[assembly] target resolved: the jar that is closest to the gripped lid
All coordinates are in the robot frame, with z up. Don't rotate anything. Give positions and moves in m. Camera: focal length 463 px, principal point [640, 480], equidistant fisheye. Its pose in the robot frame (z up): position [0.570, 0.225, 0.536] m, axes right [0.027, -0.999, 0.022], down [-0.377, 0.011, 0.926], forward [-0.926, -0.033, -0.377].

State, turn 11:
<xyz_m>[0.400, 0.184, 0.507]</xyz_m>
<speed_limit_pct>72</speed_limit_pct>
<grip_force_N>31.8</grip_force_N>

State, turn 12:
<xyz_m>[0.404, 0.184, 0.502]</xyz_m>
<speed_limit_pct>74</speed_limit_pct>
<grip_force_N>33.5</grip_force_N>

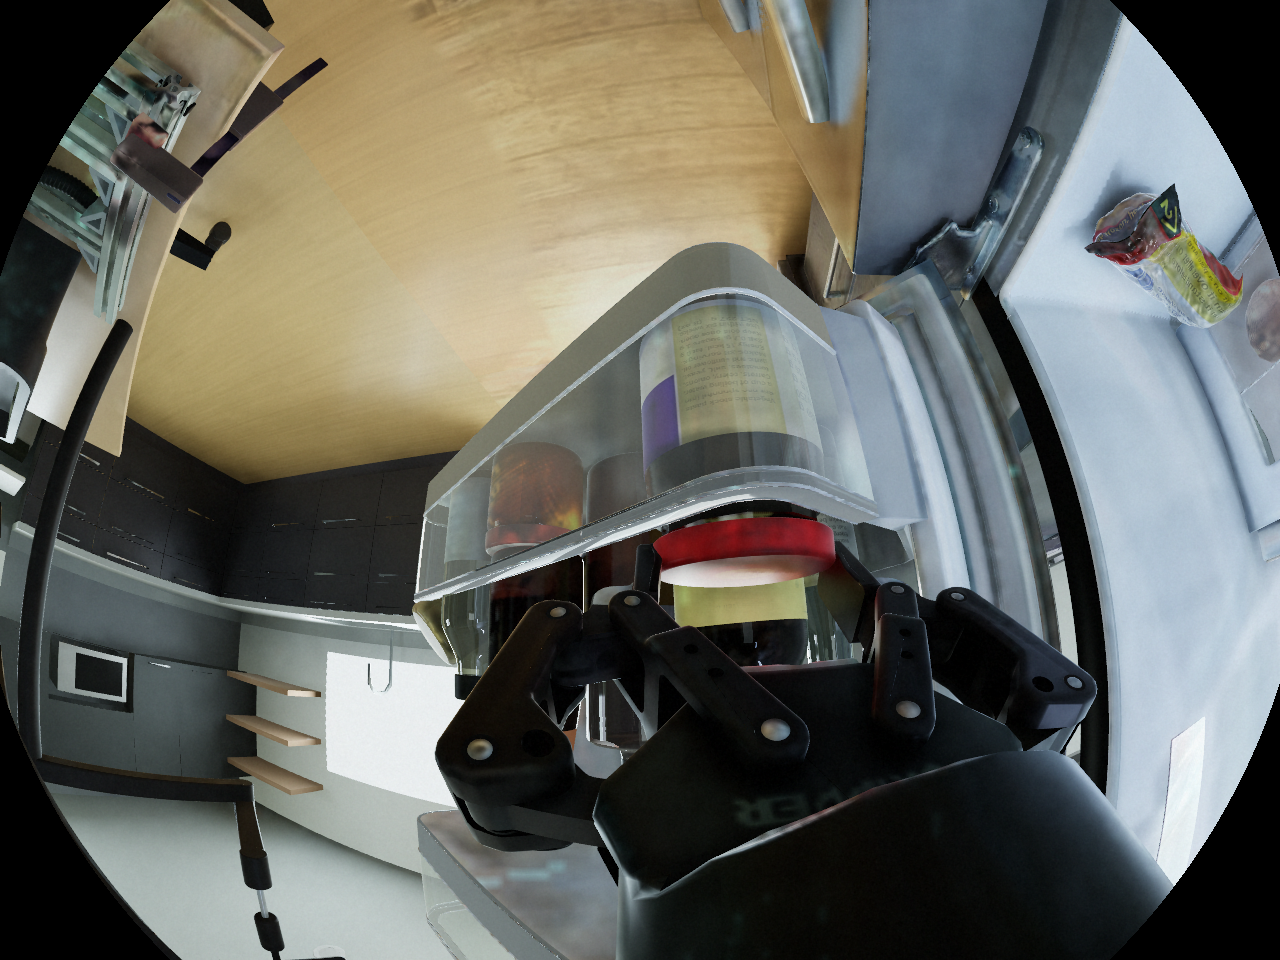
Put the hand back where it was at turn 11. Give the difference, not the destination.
[-0.004, 0.000, 0.005]
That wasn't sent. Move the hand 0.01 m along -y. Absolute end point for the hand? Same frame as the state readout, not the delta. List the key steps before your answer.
Now at [0.404, 0.184, 0.502]
Move by [0.000, -0.010, 0.000]
x: 0.404 + 0.000 = 0.404
y: 0.184 - 0.010 = 0.174
z: 0.502 + 0.000 = 0.502
So: [0.404, 0.174, 0.502]
